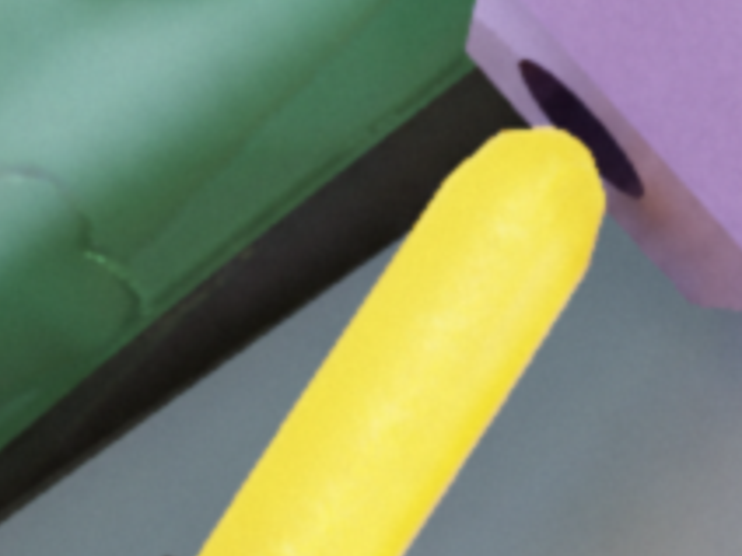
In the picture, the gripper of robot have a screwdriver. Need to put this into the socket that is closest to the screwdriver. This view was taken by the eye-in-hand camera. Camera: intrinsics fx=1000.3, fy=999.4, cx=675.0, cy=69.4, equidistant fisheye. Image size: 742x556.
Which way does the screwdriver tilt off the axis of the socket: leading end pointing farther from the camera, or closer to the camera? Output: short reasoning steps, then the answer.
If it were straight, the screwdriver would be seen about 79° from end-on
It's seen about 70° from end-on
Its rear end leans 79 - 70 = 9° closer to the camera, so its leading end points farther from the camera
Final answer: Farther
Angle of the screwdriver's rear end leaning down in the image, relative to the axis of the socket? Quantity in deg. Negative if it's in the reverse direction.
+13
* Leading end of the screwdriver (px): [568, 145]
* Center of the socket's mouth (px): [580, 130]
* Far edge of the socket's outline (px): [566, 142]
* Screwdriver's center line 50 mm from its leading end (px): [321, 507]
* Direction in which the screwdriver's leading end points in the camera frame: [0.49, -0.74, 0.46]
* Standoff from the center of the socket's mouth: 2.3 mm
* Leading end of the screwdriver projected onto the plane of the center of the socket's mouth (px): [582, 133]
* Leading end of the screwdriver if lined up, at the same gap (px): [565, 142]
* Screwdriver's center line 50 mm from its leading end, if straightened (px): [250, 429]
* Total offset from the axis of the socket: 0.5 mm
